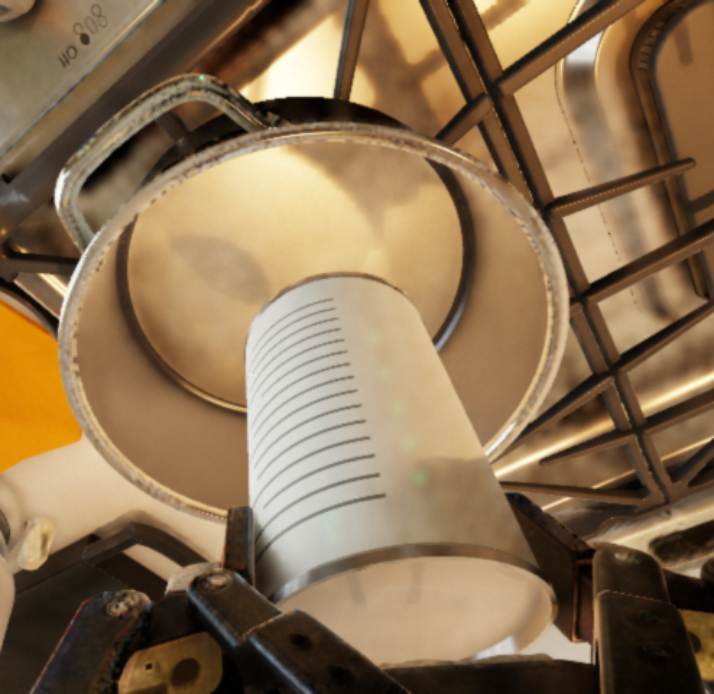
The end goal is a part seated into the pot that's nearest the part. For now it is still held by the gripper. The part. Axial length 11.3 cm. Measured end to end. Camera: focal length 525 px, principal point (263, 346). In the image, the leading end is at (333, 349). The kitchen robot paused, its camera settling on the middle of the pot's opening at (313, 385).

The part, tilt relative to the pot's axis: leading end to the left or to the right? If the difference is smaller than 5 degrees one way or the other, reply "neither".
neither
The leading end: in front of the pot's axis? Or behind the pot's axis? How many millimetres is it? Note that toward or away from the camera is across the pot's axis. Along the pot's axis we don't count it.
in front, 21 mm
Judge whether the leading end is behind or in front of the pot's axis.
in front
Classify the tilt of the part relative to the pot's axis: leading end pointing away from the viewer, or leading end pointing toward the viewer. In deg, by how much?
toward, 3 degrees
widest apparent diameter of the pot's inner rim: 488 px
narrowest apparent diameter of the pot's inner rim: 382 px
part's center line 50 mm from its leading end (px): (355, 441)
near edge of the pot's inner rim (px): (257, 149)
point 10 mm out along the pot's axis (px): (316, 400)
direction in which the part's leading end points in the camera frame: [-0.04, -0.62, 0.78]
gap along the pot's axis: 5 mm
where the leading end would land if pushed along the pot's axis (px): (331, 342)
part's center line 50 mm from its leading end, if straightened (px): (356, 436)
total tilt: 3 degrees
